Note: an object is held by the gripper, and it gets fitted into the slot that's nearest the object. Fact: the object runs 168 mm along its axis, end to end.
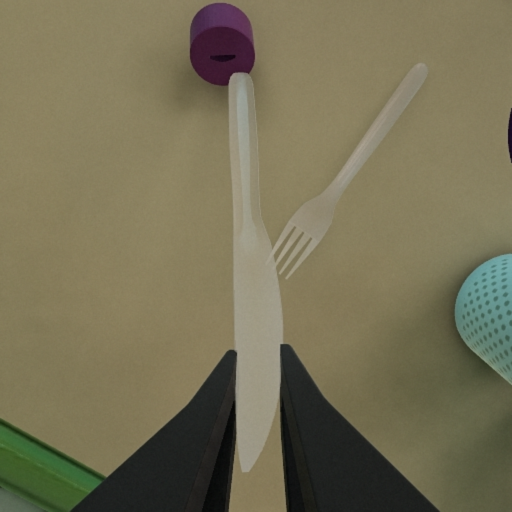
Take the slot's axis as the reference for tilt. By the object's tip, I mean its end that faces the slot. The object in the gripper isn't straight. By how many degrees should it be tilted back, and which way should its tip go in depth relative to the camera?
4.3°, tip toward the camera
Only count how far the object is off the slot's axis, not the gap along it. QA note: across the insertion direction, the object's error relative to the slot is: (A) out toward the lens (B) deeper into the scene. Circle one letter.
B
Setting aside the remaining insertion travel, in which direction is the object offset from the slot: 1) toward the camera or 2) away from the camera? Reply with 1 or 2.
2
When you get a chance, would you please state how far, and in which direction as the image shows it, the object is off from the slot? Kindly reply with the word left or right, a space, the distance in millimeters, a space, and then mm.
right 8 mm
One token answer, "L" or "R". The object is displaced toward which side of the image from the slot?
R
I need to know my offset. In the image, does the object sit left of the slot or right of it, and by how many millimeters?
Right of it, 8 mm
